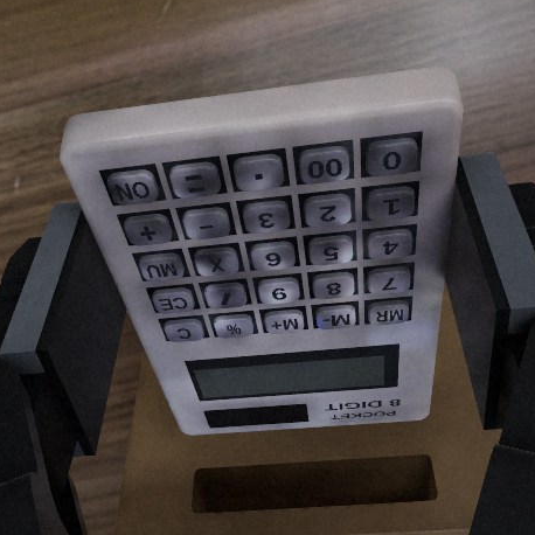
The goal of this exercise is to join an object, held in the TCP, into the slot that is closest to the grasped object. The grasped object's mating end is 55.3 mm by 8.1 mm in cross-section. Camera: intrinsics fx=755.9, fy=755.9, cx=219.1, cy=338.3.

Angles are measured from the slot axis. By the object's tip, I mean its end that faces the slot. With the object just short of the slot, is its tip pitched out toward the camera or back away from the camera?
Back away from the camera
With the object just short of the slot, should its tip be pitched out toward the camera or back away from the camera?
Out toward the camera
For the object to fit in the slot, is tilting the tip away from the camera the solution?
No
